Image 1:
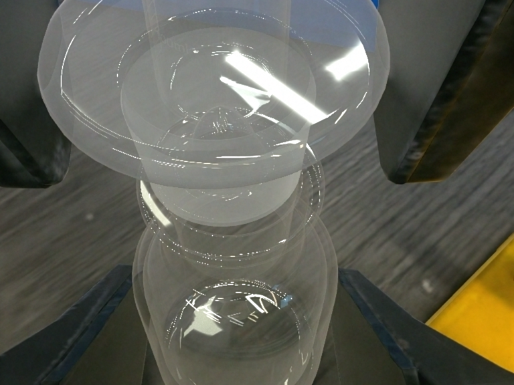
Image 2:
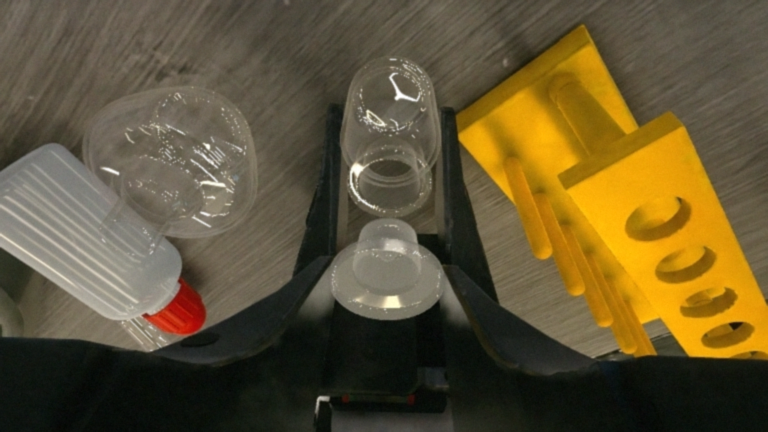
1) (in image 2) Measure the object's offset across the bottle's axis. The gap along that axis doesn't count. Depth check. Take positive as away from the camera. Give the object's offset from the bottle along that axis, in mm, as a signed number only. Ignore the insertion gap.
+11.3
